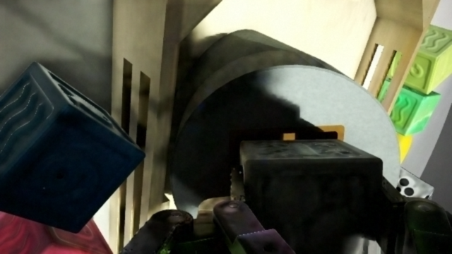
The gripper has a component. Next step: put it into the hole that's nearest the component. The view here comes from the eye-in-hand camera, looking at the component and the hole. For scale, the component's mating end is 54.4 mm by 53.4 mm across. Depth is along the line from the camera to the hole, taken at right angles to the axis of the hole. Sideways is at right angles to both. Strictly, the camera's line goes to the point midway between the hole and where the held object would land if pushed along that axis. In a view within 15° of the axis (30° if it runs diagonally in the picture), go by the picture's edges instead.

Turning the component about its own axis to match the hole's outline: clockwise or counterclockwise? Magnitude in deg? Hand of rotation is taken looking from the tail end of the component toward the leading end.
1 degree counterclockwise
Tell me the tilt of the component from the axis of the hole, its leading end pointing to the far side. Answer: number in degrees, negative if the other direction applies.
15
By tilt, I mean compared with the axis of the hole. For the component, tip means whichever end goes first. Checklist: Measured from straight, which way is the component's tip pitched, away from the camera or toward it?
The tip is pitched 15° away from the camera.
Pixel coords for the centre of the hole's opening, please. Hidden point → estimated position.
[285, 179]
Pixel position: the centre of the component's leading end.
[289, 189]
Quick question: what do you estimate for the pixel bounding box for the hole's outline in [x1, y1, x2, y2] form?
[234, 131, 338, 223]
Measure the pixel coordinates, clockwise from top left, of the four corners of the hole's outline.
[234, 135], [338, 131], [331, 219], [237, 223]
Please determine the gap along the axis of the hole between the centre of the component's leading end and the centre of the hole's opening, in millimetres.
12
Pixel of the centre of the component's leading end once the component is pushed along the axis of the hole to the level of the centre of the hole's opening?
[285, 178]
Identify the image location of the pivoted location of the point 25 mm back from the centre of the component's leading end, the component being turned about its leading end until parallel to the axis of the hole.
[300, 217]
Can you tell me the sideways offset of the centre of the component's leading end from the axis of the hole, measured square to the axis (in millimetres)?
1
